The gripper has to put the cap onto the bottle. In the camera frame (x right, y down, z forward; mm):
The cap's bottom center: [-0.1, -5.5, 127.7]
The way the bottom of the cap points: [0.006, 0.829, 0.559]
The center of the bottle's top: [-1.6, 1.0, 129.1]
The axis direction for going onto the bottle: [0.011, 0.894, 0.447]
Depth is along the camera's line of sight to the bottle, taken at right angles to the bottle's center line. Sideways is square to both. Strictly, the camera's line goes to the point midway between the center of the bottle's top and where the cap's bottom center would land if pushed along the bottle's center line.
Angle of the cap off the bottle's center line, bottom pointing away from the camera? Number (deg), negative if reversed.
7

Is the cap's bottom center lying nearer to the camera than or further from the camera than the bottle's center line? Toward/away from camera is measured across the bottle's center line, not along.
further

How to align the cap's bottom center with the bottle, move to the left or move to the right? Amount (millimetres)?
2 mm left
